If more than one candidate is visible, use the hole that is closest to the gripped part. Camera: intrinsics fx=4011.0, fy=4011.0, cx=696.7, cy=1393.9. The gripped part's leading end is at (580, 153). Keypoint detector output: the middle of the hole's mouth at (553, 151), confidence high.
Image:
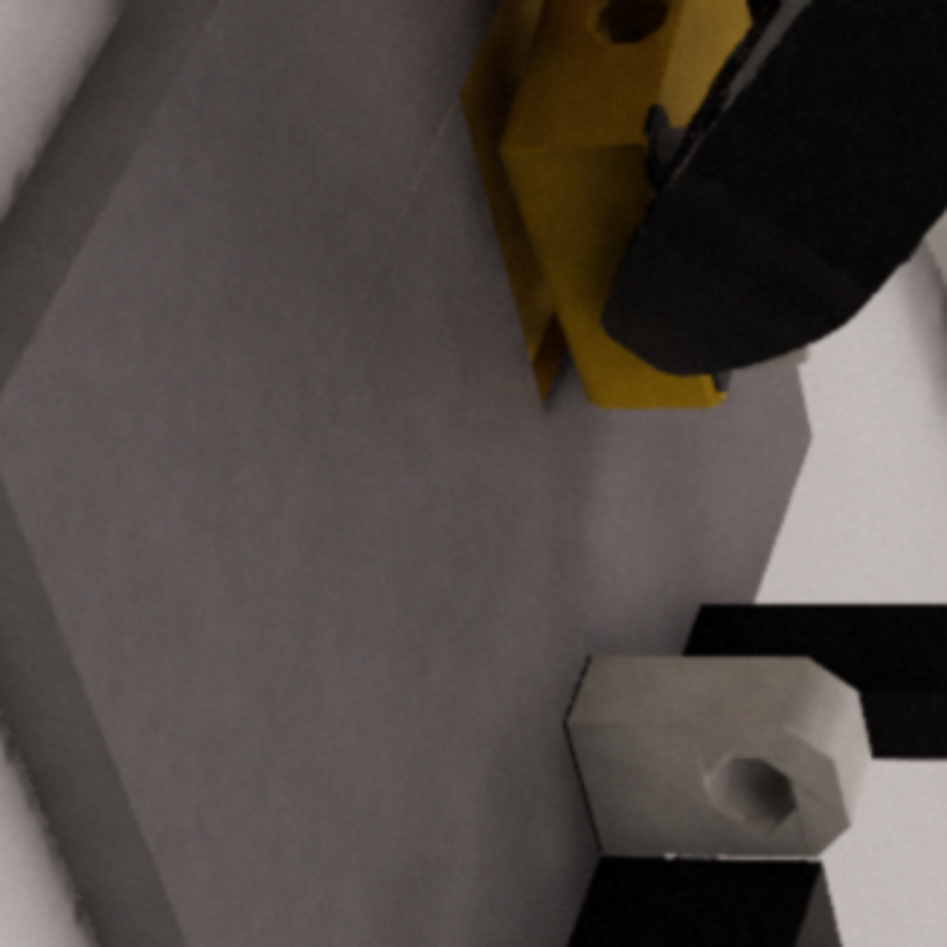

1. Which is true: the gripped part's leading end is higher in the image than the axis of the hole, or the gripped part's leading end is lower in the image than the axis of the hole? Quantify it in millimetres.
0 mm
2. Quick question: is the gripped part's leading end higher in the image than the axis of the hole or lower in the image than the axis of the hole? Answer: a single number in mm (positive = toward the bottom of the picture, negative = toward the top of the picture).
0
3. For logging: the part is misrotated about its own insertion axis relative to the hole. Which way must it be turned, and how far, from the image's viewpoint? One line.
clockwise 11 degrees
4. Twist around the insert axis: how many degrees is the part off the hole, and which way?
11°, counterclockwise
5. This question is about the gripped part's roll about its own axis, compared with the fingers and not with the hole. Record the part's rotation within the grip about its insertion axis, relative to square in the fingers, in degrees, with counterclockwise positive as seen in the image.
+12°
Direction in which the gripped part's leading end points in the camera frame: [-0.95, -0.06, 0.29]
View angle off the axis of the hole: 70°
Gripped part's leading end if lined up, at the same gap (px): (578, 150)
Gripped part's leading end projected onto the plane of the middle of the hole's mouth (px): (555, 153)
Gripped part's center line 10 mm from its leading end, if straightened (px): (653, 150)
